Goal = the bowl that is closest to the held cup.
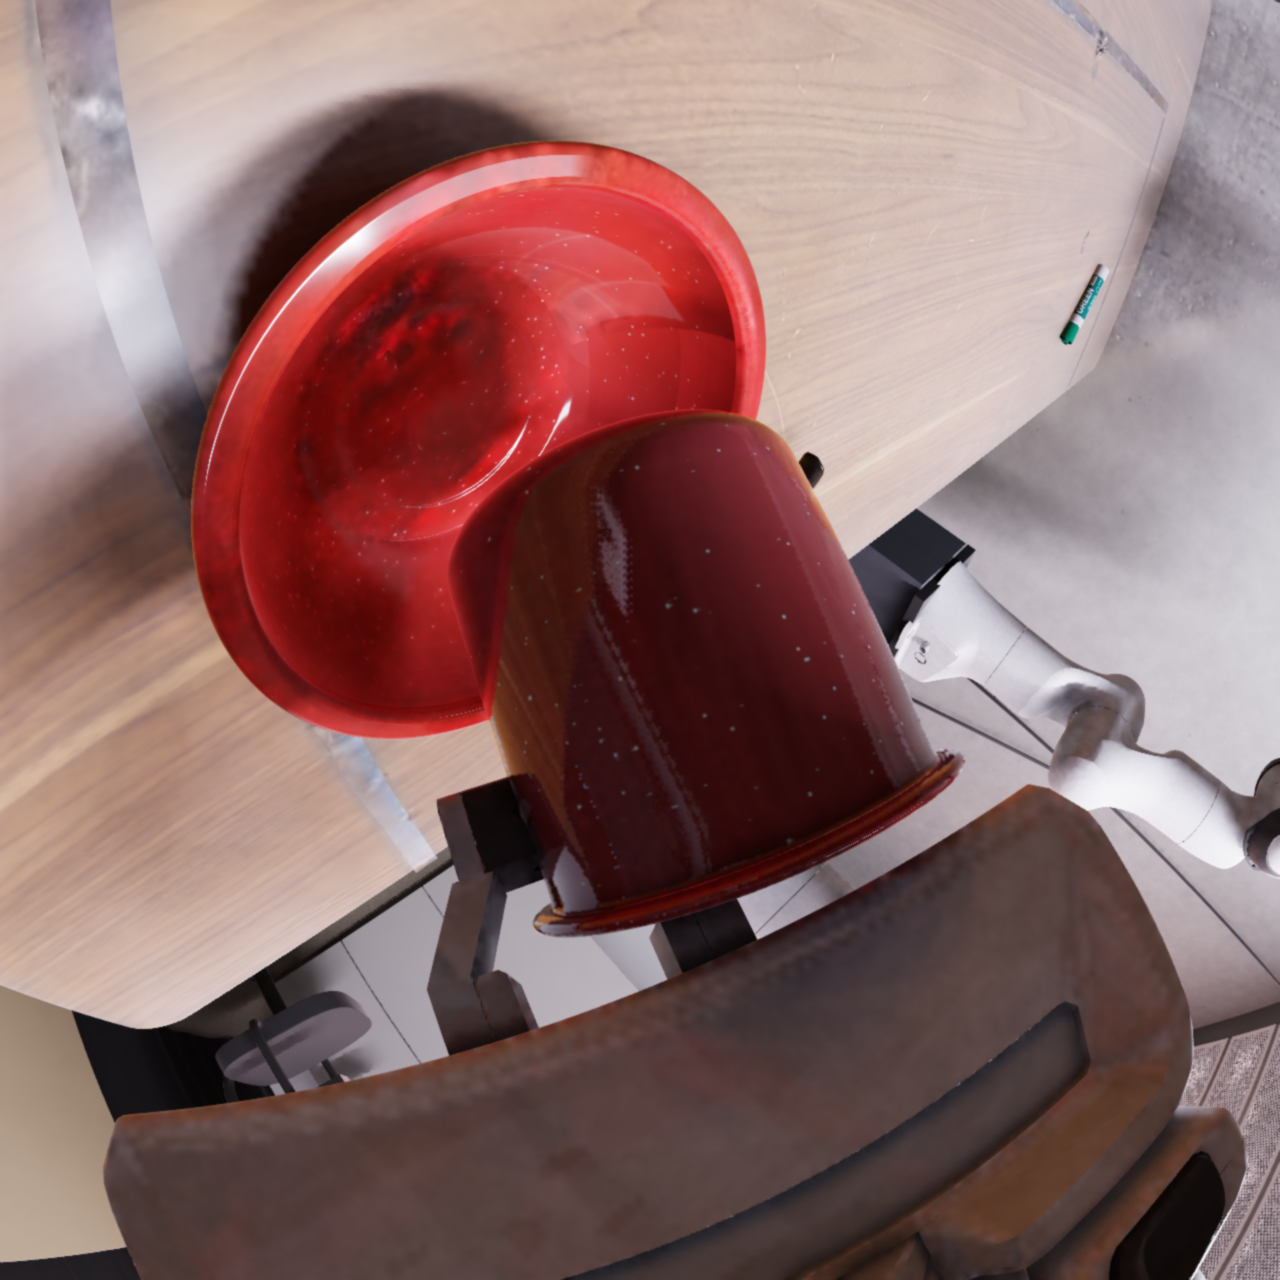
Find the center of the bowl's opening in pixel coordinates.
(543, 493)
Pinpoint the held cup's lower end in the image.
(615, 509)
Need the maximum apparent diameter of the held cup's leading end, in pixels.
329
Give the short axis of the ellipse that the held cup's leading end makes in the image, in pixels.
144
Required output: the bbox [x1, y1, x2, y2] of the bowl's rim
[239, 185, 749, 719]
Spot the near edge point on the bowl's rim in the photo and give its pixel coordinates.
(311, 323)
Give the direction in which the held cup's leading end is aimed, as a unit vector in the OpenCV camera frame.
[-0.35, -0.91, 0.23]
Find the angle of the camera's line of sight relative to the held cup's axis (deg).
65
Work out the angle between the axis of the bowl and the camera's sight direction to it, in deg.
48
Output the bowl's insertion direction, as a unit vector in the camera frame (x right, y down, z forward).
[-0.65, -0.61, 0.45]
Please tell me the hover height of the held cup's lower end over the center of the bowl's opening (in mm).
18.1
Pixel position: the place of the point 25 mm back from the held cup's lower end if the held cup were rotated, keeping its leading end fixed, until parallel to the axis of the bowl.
(692, 570)
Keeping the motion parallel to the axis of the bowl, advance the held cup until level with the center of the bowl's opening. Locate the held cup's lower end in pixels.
(568, 472)
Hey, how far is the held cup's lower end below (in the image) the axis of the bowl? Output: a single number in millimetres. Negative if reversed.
-7.9
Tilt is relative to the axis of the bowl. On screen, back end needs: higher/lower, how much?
Higher, 26°
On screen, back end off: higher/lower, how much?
Lower, 26°
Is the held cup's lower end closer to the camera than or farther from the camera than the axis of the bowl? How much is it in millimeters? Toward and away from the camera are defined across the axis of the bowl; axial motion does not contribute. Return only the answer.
2.2 mm farther
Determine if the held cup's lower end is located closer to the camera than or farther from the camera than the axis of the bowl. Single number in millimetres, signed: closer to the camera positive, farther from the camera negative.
-2.2
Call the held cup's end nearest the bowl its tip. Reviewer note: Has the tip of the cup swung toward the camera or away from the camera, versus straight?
The tip has swung 9° toward the camera.
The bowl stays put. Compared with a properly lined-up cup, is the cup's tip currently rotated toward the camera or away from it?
The tip is rotated 9° toward the camera.
